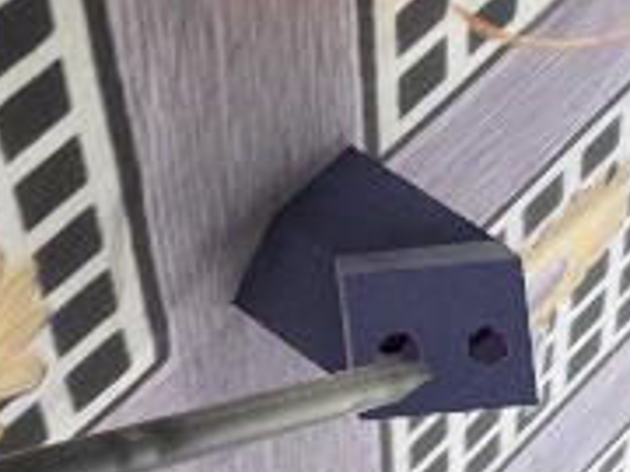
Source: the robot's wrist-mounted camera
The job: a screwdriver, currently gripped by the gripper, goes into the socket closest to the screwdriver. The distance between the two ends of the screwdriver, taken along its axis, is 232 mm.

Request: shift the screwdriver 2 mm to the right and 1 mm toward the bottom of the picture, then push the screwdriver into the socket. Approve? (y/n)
No. That move goes the wrong way. Swing the screwdriver's back end 24.8 degrees to the right and 2.4 degrees toward the bottom of the picture, pivoting on its leading end. Move the screwdriver 2 mm to the left and 1 mm toward the bottom of the picture. Then push it straight in.
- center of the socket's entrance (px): (398, 355)
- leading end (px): (424, 372)
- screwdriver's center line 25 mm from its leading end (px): (365, 386)
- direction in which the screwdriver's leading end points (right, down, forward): [0.54, 0.02, 0.84]
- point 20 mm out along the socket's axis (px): (407, 372)
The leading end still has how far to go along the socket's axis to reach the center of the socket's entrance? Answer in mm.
Can't tell exactly when looking along the axis: about 0 to 38 mm. A look from the side would help.
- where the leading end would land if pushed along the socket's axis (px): (411, 348)
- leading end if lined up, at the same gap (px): (410, 379)
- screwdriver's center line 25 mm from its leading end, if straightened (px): (438, 397)
